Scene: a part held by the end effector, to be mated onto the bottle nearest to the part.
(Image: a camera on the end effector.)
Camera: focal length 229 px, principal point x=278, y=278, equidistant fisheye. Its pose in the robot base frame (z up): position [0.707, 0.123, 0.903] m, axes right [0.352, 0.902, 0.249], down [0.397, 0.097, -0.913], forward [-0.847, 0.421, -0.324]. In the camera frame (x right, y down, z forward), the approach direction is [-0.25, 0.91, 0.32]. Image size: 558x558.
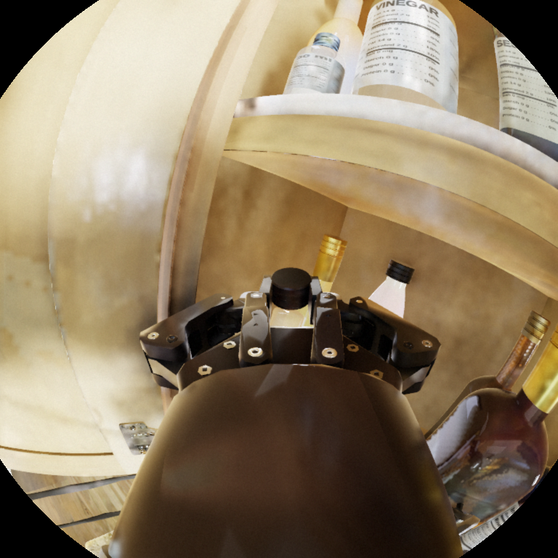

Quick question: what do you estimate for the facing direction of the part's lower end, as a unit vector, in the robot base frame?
[-0.12, 0.31, -0.94]

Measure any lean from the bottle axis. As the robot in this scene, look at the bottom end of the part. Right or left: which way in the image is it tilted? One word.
right

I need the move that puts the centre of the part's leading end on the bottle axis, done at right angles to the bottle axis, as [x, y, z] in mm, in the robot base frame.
[0.9, 2.1, 0.0]

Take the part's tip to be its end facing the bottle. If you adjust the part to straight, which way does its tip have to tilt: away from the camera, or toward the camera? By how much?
Toward the camera, 15 degrees

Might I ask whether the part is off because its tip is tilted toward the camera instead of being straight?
No

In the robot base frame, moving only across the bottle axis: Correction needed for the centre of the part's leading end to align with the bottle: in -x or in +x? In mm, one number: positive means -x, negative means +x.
-0.9
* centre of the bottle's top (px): x=288, y=314
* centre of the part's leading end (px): x=290, y=297
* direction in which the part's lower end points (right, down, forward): [0.00, 0.84, 0.54]
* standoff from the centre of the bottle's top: 14.3 mm
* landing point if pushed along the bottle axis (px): x=285, y=313
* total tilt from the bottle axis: 19°
